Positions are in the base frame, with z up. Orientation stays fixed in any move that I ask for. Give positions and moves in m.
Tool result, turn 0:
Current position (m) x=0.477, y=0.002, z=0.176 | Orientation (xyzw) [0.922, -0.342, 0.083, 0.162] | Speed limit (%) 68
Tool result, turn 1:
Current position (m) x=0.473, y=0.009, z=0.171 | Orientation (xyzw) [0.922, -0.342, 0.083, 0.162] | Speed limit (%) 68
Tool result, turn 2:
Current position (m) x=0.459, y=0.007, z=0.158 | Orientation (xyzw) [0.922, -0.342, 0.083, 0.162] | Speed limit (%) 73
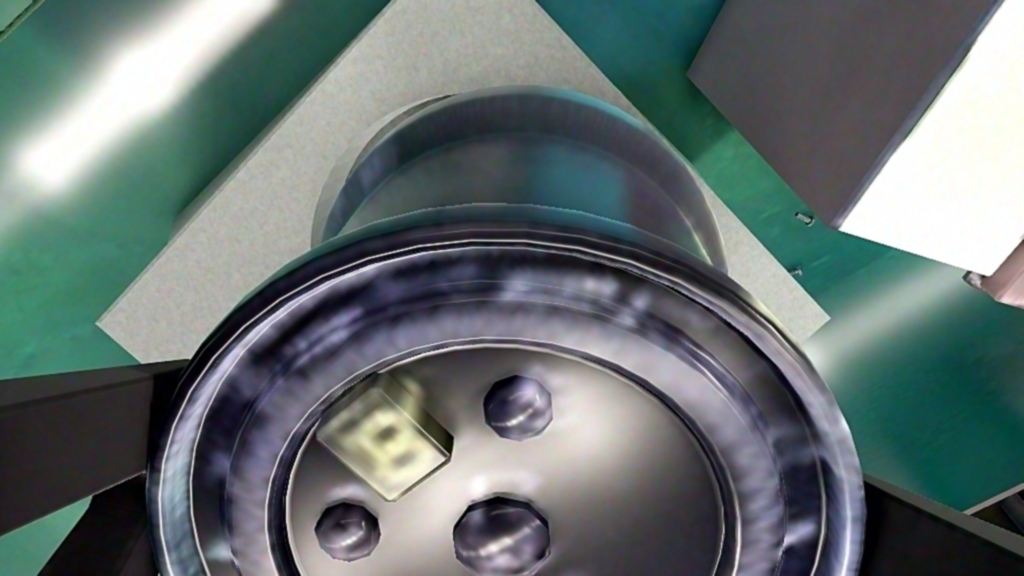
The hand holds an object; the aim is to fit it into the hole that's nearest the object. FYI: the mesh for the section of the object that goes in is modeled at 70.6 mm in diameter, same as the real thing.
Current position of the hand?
x=0.459, y=0.007, z=0.158
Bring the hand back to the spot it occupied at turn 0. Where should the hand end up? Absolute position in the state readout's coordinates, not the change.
x=0.477, y=0.002, z=0.176
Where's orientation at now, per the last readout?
[0.922, -0.342, 0.083, 0.162]
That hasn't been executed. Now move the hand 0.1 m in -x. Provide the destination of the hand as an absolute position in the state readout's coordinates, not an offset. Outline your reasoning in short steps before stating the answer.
Now at x=0.459, y=0.007, z=0.158
Move by x=-0.100, y=0.000, z=0.000
x: 0.459 - 0.100 = 0.359
y: 0.007 + 0.000 = 0.007
z: 0.158 + 0.000 = 0.158
Final answer: x=0.359, y=0.007, z=0.158
